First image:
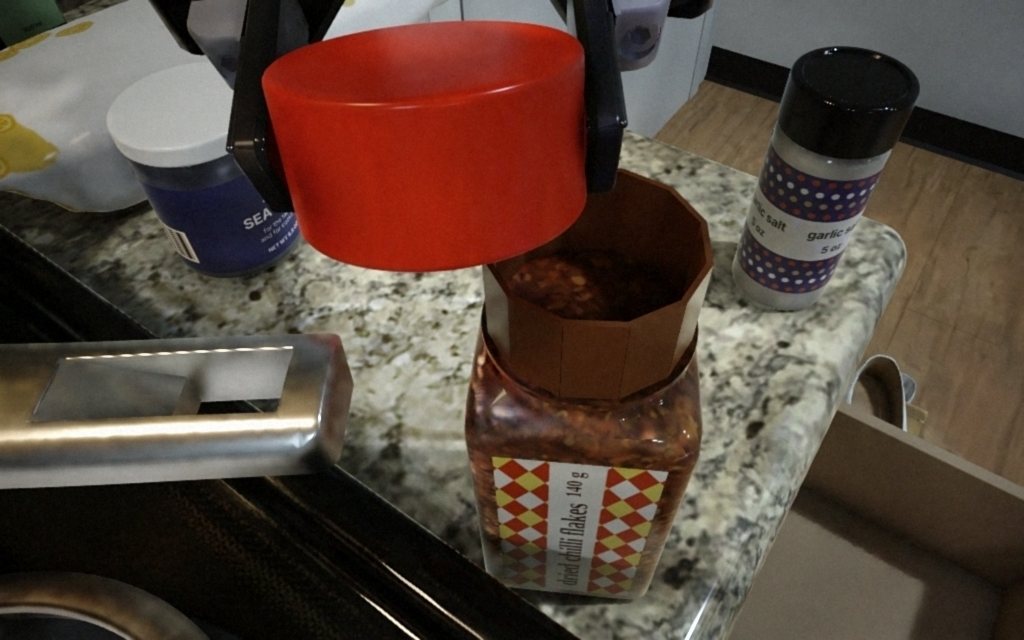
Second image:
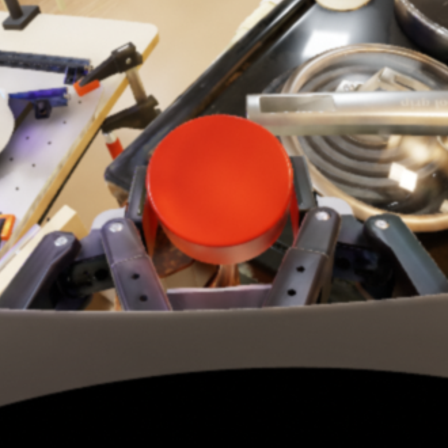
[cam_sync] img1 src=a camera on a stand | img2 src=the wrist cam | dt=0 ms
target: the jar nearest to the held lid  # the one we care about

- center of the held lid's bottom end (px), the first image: (443, 205)
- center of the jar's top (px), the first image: (595, 238)
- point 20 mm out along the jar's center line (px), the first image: (602, 162)
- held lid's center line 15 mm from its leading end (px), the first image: (433, 130)
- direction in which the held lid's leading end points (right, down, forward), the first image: [0.07, 0.82, 0.57]
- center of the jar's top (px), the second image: (157, 230)
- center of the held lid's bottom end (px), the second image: (223, 203)
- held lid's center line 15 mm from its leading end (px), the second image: (221, 190)
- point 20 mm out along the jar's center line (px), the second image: (147, 204)
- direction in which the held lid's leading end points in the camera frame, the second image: [0.11, 0.37, 0.92]
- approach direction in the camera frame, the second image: [0.14, 0.61, 0.78]
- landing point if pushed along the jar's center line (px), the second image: (226, 220)
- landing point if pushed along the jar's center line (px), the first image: (450, 253)
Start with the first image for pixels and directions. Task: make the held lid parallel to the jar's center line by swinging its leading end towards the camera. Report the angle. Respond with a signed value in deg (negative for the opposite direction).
-16
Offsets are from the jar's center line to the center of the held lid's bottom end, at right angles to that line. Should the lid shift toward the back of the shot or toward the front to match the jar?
Toward the back
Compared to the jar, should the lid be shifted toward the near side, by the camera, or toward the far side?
Toward the far side, 3.4 mm.
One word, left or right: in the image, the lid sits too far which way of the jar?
left
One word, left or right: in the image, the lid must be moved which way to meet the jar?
right
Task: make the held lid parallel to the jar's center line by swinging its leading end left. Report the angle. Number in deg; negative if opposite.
2
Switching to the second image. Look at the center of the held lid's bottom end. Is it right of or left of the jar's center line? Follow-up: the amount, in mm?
30.6 mm right
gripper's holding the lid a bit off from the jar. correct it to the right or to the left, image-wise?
to the left
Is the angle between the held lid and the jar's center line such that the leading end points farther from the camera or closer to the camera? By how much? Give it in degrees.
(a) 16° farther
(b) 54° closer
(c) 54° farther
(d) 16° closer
a
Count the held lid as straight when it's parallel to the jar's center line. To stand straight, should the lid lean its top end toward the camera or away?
away
